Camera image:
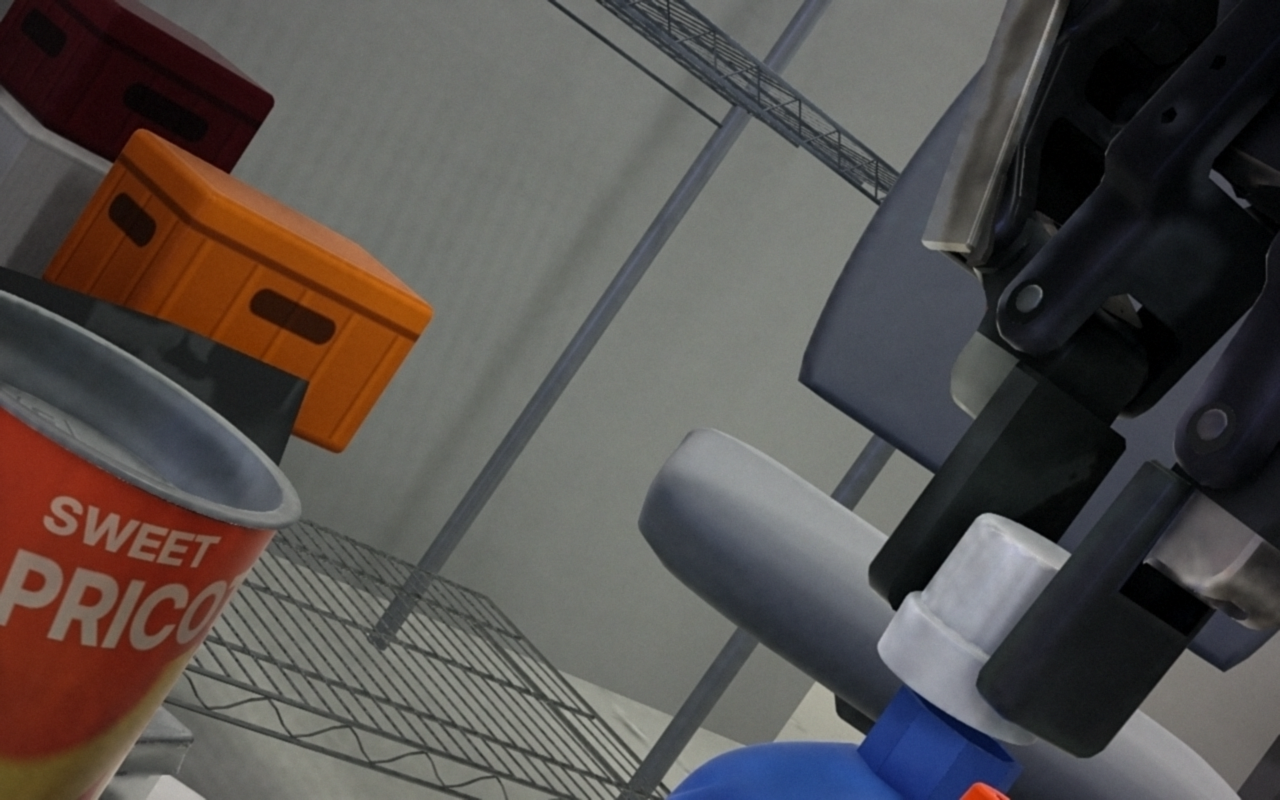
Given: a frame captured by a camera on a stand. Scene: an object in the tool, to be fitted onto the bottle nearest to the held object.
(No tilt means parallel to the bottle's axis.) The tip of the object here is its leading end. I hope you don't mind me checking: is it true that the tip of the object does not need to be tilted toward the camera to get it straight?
No
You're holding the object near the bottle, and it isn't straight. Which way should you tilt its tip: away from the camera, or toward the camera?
toward
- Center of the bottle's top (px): (963, 725)
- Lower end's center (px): (954, 694)
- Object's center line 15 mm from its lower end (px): (1011, 601)
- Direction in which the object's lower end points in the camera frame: [-0.48, 0.86, 0.19]
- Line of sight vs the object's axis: 76.3°
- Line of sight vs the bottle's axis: 82.7°
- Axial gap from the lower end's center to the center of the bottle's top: 2.9 mm
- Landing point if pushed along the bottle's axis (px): (942, 711)
